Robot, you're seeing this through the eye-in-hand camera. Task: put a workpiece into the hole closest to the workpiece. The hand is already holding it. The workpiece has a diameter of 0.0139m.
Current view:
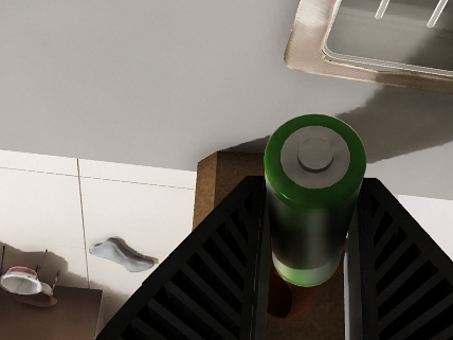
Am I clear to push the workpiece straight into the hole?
Not yet. Tilt the workpiece's back end 10° right and 6° down in the image, pivoting on its leading end. Move the workpiece 3.6 mm down in the image. Then guide it straight in.
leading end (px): (305, 254)
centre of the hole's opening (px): (284, 286)
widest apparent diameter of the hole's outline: 64 px
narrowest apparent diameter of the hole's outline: 61 px
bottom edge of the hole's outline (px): (284, 318)
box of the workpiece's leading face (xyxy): [272, 222, 339, 287]
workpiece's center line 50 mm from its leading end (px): (315, 153)
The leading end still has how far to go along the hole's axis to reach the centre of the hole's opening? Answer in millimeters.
Can't tell exactly from nearly end-on: roughly 16 to 33 mm. A side view would help.
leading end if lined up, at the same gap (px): (304, 272)
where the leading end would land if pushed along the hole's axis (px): (285, 271)
